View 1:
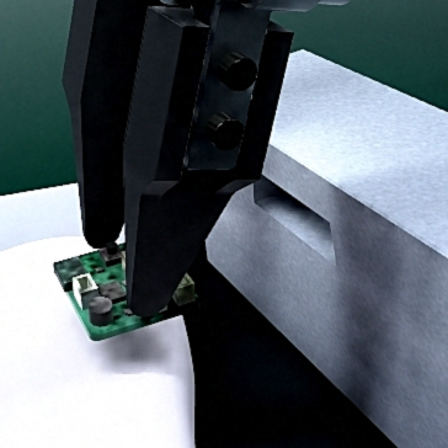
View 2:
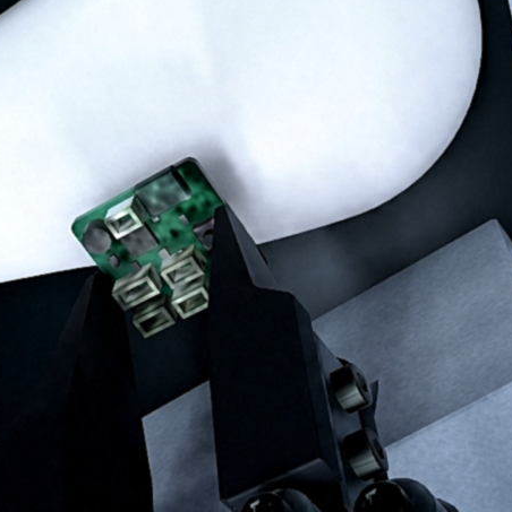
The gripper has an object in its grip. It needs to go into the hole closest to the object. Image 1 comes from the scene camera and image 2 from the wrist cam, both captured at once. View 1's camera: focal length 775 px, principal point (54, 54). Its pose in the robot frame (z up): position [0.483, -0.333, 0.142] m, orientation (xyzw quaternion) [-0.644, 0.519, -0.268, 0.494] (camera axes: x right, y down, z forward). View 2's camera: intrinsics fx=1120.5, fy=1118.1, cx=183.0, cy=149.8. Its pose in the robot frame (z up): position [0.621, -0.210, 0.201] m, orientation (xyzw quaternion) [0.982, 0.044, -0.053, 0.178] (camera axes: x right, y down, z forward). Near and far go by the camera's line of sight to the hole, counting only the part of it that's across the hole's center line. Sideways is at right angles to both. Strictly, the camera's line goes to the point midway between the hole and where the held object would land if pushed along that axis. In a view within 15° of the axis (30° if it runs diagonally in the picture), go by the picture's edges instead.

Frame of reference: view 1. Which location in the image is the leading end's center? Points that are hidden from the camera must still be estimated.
(174, 261)

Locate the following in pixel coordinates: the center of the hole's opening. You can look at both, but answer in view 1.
(290, 213)

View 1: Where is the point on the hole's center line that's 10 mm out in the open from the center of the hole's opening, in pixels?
(251, 228)

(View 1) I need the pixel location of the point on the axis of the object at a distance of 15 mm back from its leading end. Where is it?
(107, 280)

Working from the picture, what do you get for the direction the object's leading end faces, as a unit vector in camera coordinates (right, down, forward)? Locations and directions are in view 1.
[0.95, -0.20, 0.25]

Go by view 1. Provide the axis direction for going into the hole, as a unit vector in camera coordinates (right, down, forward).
[0.92, -0.28, 0.27]

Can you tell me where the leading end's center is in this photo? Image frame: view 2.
(206, 305)

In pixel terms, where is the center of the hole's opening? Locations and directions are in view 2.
(307, 434)

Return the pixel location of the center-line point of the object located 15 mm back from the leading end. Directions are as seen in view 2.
(155, 235)

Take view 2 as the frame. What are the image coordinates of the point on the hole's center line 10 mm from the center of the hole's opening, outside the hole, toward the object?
(273, 390)

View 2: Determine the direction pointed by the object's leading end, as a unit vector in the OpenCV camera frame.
[0.55, 0.79, 0.29]

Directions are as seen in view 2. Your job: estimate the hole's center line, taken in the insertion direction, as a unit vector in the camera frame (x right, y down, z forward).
[0.58, 0.78, 0.22]

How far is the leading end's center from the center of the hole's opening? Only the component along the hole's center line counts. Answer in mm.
29 mm

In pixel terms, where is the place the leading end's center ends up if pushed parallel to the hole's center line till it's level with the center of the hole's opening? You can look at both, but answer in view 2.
(305, 434)

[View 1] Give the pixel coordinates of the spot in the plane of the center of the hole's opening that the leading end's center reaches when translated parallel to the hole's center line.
(291, 214)

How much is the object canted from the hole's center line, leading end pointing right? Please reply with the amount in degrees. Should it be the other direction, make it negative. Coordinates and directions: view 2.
-1

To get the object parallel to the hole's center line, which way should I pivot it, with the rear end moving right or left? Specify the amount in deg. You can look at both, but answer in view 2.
1 degree left

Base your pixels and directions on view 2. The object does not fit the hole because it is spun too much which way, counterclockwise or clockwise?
clockwise

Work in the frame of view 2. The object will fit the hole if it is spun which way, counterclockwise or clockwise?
counterclockwise

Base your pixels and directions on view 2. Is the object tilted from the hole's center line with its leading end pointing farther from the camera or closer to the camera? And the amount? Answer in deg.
5 degrees farther

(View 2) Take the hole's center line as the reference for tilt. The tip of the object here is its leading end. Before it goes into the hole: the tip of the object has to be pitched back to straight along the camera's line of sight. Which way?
Toward the lens

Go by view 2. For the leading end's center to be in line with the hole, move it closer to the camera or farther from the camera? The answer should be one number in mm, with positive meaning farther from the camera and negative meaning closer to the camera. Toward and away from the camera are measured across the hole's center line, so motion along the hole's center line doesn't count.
0

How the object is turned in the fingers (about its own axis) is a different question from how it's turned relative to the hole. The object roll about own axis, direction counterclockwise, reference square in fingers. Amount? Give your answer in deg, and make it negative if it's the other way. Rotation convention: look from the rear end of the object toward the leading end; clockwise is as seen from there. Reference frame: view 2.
-2

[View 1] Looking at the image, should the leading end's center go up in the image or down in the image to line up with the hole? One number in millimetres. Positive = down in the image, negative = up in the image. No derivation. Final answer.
0
